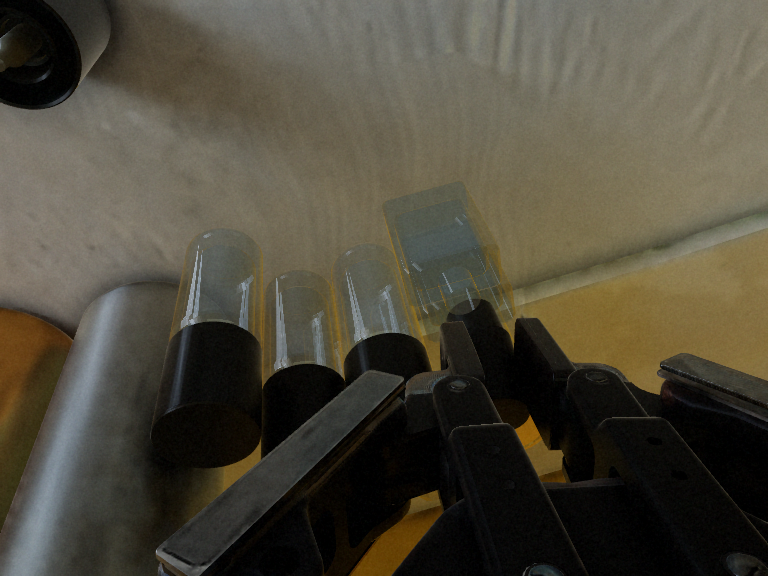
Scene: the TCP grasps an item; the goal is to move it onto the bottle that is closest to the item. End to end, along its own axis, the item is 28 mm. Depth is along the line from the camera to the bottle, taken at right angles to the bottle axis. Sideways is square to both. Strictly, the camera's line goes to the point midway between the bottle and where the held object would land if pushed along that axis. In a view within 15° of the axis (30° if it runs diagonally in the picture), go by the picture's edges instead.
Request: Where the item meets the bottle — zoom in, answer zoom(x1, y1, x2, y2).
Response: zoom(420, 270, 580, 430)
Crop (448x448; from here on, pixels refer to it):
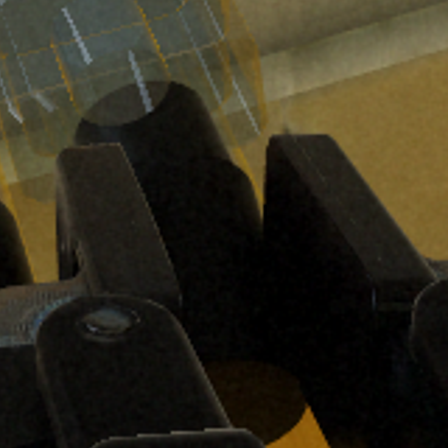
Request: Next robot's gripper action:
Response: Tilt the item's back end 8 degrees to the right and 2 degrees nearer to the camera, pivoting on its leading end. Shift the item 3.0 mm nearer to the camera. Then slide it straight on.
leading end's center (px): [171, 208]
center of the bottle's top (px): [120, 87]
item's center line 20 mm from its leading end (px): [203, 353]
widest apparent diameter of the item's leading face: 168 px
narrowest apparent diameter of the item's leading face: 105 px
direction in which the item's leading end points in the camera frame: [-0.05, -0.70, 0.72]
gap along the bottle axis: 18.5 mm
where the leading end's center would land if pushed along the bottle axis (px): [128, 103]
